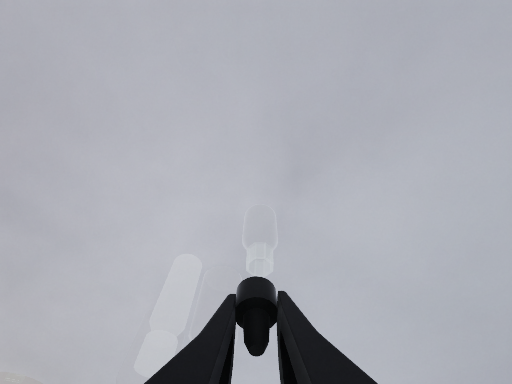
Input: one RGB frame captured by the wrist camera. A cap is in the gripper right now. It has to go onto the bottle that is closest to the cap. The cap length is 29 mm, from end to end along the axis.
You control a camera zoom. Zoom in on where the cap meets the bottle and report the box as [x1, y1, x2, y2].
[160, 194, 350, 384]
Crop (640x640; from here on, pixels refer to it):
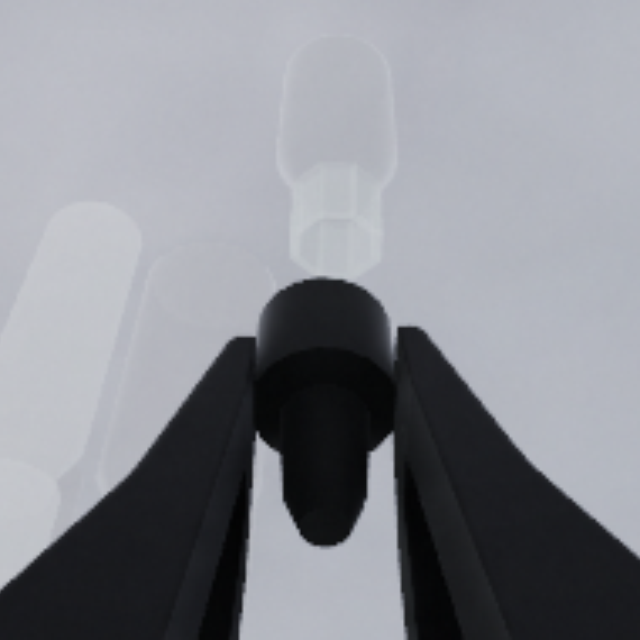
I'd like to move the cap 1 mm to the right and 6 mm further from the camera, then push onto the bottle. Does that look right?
No. That move goes the wrong way. Tilt the cap's tail end 10 degrees further from the camera, pivoting on its leading end. Shift the cap 1 mm to the right and 6 mm nearer to the camera. Then guide it straight on.
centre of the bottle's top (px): (335, 246)
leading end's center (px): (323, 332)
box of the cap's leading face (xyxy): [256, 277, 390, 385]
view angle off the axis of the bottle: 45 degrees
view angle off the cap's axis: 40 degrees
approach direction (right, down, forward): [0.02, -0.48, 0.88]
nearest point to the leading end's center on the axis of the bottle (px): (334, 302)
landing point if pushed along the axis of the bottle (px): (325, 275)
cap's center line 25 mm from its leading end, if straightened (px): (319, 519)
